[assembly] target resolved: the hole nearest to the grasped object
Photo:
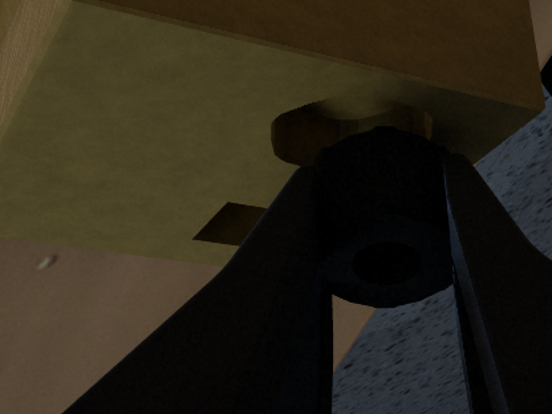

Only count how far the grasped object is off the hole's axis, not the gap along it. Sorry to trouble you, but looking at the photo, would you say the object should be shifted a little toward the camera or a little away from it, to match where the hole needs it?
toward
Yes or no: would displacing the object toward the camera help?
Yes
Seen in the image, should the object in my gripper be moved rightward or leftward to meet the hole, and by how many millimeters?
Leftward, 4 mm
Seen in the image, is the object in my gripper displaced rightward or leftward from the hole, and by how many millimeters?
Rightward, 4 mm
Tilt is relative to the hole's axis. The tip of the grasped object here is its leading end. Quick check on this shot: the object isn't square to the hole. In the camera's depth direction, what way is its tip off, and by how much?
Away from the camera, 15.6°
